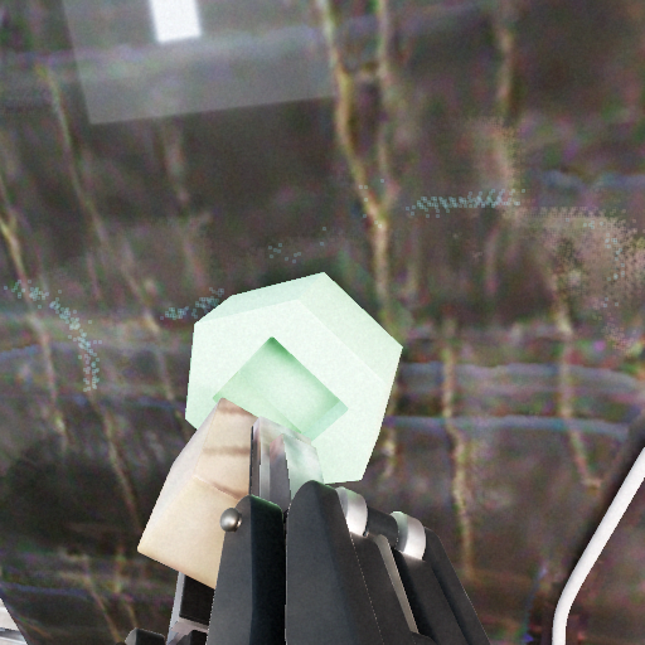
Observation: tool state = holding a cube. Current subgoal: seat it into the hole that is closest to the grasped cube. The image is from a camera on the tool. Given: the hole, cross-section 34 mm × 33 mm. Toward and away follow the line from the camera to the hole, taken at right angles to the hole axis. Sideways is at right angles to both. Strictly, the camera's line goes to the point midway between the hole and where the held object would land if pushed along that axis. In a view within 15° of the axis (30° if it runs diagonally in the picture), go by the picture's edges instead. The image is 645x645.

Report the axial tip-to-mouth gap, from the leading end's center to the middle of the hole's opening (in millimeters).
18.6 mm
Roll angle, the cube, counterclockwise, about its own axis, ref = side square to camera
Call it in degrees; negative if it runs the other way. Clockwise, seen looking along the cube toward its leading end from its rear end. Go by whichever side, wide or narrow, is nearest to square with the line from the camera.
-19
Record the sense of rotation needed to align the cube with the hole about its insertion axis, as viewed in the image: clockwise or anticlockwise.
clockwise
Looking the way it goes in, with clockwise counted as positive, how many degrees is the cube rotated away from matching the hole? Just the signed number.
-6
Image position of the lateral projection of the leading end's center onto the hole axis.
x=255, y=434
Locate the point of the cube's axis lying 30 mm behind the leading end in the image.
x=218, y=530
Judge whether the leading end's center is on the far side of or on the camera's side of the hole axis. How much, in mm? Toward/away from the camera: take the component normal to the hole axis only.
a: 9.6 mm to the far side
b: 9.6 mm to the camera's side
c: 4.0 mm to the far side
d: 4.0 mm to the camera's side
a
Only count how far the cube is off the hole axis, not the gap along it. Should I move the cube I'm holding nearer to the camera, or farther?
I should move it nearer.
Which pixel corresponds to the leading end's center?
x=239, y=454
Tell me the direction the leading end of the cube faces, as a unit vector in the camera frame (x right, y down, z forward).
[0.05, -0.44, 0.90]
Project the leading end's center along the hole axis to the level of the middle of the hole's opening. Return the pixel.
x=263, y=422
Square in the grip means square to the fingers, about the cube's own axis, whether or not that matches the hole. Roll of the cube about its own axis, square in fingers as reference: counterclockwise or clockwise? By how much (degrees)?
0°
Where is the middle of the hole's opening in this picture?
x=278, y=403
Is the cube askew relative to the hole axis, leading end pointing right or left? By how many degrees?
left, 14°
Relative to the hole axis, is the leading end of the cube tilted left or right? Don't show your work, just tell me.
left
